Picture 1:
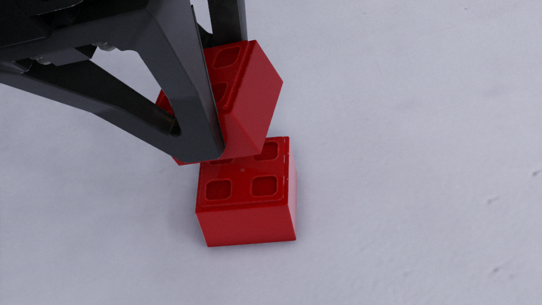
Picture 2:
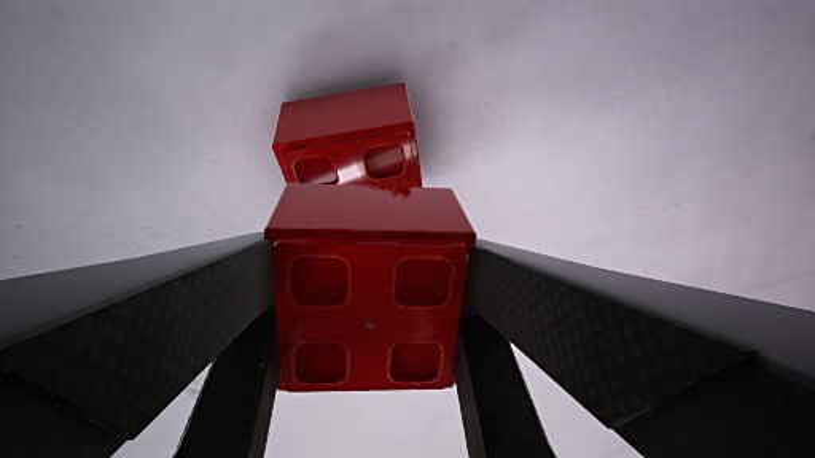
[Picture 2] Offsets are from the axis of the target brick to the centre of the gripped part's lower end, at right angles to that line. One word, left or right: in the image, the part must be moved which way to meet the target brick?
left
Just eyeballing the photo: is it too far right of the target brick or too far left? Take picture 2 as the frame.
It's too far right.
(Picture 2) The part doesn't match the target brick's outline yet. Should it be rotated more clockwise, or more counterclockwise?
It should be rotated more counterclockwise.
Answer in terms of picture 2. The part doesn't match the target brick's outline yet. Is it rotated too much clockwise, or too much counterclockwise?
It's rotated too much clockwise.
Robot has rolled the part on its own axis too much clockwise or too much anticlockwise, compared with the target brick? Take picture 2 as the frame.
clockwise
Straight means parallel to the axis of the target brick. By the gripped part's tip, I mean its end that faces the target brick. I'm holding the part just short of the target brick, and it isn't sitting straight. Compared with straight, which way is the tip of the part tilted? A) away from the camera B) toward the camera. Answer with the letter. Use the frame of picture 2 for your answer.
A
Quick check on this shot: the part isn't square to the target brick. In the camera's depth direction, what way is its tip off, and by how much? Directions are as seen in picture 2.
Away from the camera, 18°
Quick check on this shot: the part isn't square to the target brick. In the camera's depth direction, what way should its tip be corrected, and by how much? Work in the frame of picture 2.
Toward the camera, 18°
